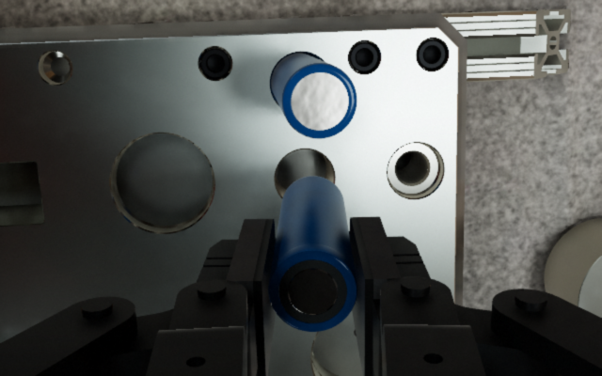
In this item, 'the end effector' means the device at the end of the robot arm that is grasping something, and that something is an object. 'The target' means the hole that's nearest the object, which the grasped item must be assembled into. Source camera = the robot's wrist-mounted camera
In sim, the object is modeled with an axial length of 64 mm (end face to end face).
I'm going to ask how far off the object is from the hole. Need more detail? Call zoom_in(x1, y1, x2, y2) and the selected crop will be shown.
zoom_in(210, 120, 410, 320)
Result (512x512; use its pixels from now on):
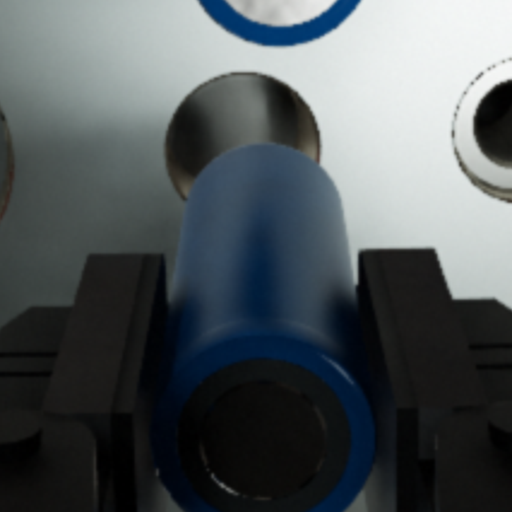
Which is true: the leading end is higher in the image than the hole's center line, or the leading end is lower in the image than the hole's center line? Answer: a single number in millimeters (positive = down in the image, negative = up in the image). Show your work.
Leading end at (263, 218), hole at (243, 149)
Gap along the axis ≈ 18.9 mm
Pushed straight in, it lands at (247, 180)
Its miss has a component of 30.9 px down in the image
Scale that way ≈ 7.94 px/mm
Offset = 30.9 / 7.94 = 3.9 mm
=> +3.9
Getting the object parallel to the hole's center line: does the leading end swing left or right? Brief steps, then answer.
Leading end at (263, 218)
50 mm back along its center line: (263, 378)
If it were straight, that would be at (327, 364)
The difference has a component of 63.3 px left
At about 11.51 px/mm, that's 63.3 / 11.51 = 5.5 mm
Its back end leans asin(5.5 / 50) = 6° that way, so its leading end points right
=> Left
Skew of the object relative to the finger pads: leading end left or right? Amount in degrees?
0 degrees
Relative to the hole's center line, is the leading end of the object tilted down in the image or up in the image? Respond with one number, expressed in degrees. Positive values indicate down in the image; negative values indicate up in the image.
-1
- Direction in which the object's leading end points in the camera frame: [0.02, -0.25, 0.97]
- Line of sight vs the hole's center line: 14 degrees
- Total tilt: 6 degrees
